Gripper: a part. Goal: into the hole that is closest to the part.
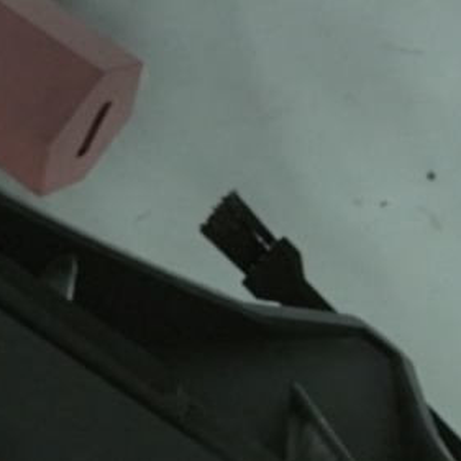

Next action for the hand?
Swing the part's back end 11° up in the image, pivoting on its leading end. Roll it 15° clockwise, as seen from its back end. Move the part 1 mm down in the image and 4 mm away from the camera. Then guide it straight in.
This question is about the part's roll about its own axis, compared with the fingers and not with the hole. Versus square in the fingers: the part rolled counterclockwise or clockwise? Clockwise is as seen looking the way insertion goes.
counterclockwise
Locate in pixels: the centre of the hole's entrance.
[93, 129]
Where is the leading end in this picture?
[212, 207]
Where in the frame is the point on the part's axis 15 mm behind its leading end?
[271, 268]
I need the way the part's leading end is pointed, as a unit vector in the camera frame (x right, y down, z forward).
[-0.69, -0.70, 0.21]
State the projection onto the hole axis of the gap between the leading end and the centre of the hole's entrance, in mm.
28
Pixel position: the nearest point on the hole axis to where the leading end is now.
[214, 213]
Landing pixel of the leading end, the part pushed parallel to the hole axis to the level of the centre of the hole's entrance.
[89, 122]
